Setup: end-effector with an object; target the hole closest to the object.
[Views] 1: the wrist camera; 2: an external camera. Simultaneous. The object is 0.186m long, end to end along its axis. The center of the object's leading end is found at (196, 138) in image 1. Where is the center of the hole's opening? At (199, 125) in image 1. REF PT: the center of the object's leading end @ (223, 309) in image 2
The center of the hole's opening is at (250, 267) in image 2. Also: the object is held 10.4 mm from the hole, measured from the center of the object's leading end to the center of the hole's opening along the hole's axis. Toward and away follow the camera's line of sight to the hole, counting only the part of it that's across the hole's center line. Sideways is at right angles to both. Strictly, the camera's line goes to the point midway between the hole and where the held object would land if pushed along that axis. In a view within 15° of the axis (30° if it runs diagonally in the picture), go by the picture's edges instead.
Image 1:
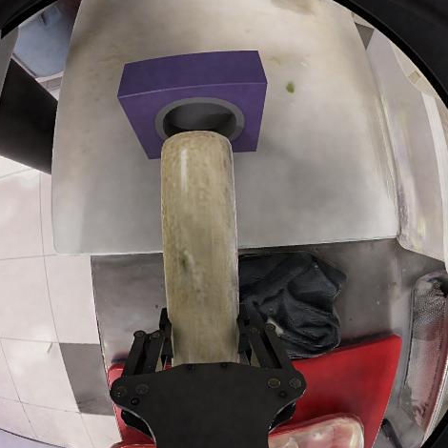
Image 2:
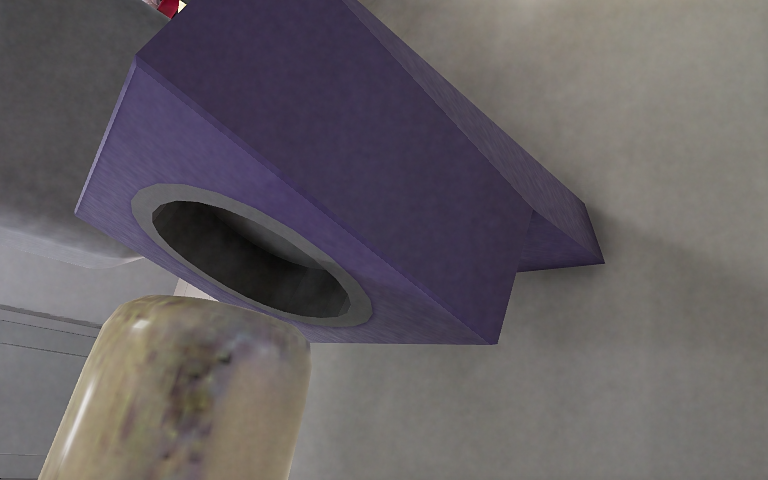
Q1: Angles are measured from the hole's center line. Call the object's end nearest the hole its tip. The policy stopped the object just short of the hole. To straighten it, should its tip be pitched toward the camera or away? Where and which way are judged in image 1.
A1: Its tip should be pitched away from the camera.
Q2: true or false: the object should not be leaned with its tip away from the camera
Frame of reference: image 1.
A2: false
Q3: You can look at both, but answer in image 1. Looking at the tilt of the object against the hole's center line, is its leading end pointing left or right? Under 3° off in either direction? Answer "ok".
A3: ok
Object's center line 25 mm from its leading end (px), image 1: (197, 174)
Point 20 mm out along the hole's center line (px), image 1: (200, 149)
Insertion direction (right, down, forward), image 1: [-0.04, -0.96, 0.26]
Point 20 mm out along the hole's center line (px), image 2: (201, 348)
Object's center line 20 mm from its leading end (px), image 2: (194, 404)
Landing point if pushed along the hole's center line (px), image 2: (247, 270)
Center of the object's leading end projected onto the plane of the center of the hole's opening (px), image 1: (196, 126)
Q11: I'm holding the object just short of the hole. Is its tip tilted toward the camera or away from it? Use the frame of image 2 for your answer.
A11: Toward the camera.
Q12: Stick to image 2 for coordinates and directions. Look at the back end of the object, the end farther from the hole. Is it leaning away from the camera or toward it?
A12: Away
